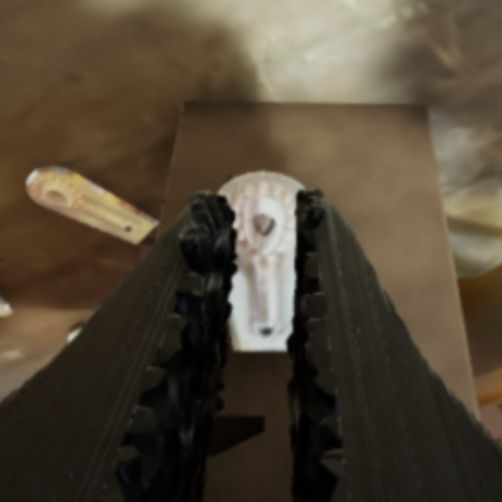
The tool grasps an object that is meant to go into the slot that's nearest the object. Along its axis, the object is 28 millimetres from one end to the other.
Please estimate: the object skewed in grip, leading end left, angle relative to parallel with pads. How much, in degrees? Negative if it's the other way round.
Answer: -2
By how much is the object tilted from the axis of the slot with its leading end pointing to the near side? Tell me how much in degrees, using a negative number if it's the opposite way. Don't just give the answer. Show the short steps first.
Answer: If it were straight, the object would be seen about 33° from end-on
It's seen about 39° from end-on
Its back end leans 39 - 33 = 6° to the far side, so its leading end points to the near side
=> 6
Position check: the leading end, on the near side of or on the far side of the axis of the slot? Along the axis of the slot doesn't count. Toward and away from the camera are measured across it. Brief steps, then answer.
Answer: Leading end at (266, 348), slot at (207, 435)
Gap along the axis ≈ 10.3 mm
Pushed straight in, it lands at (267, 395)
Its miss has a component of 33.0 px to the far side
Scale that way ≈ 7.73 px/mm
Offset = 33.0 / 7.73 = 4.3 mm
=> far side
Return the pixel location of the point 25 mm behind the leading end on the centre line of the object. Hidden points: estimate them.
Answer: (263, 195)
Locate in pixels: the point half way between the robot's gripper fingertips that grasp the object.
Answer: (263, 239)
